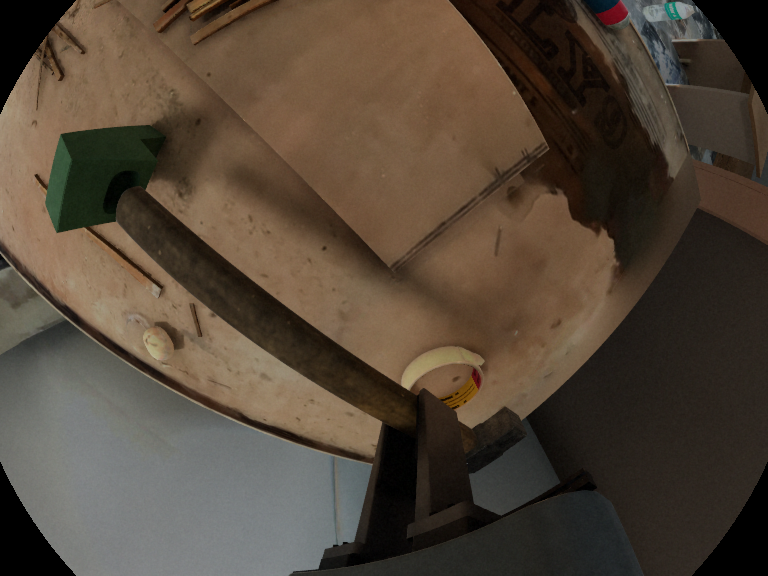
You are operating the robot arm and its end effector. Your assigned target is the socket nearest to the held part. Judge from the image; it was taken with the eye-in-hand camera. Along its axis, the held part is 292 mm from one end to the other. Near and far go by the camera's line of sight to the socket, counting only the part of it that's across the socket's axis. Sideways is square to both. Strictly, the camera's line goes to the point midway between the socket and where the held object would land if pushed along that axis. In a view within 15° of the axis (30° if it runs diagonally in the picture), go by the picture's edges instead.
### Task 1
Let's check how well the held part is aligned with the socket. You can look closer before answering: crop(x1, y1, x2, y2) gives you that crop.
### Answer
crop(50, 110, 290, 350)
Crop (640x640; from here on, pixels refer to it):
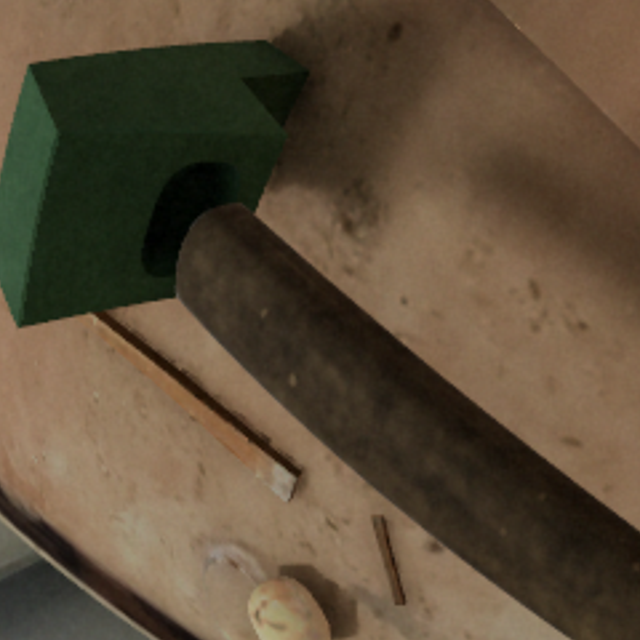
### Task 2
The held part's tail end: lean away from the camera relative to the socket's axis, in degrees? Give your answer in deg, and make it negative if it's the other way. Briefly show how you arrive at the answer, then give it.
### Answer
Leading end at (202, 244)
50 mm back along its center line: (346, 380)
If it were straight, that would be at (315, 394)
The difference has a component of 15.4 px farther from the camera
At about 2.46 px/mm, that's 15.4 / 2.46 = 6.3 mm
Its tail end leans asin(6.3 / 50) = 7° that way, so its leading end points closer to the camera
=> 7
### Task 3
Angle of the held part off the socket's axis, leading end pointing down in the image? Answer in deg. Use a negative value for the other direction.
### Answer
8
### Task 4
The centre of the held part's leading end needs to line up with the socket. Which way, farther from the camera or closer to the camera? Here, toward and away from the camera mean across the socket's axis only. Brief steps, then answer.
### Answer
Leading end at (202, 244), socket at (190, 220)
Gap along the axis ≈ 12.2 mm
Pushed straight in, it lands at (182, 214)
Its miss has a component of 10.4 px closer to the camera
Scale that way ≈ 2.92 px/mm
Offset = 10.4 / 2.92 = 3.6 mm
=> Farther
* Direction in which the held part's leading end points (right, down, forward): [-0.76, -0.60, -0.26]
